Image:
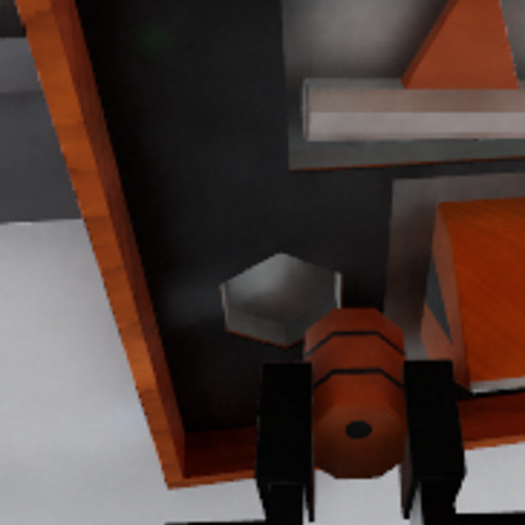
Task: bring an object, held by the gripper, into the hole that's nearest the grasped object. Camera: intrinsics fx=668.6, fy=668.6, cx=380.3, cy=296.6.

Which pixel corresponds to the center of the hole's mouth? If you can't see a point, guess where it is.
(283, 304)
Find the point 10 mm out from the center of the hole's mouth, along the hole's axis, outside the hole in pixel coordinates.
(289, 352)
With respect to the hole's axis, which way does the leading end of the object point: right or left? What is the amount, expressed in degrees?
Right, 7 deg
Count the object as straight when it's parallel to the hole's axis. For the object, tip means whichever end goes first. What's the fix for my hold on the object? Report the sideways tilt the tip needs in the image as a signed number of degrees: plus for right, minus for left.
-7°
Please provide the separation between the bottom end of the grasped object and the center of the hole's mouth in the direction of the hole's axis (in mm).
4 mm
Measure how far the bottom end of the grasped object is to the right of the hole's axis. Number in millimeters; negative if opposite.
10
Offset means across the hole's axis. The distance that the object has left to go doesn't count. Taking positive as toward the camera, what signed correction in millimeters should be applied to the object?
+7 mm
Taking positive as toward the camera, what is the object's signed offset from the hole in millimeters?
-7 mm
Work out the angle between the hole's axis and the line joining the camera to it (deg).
44 deg
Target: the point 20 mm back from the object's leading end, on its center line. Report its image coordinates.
(357, 439)
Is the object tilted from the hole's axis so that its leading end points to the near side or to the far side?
Far side
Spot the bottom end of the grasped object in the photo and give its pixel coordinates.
(353, 343)
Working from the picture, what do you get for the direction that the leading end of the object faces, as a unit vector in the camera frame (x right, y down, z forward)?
[-0.06, -0.59, 0.80]
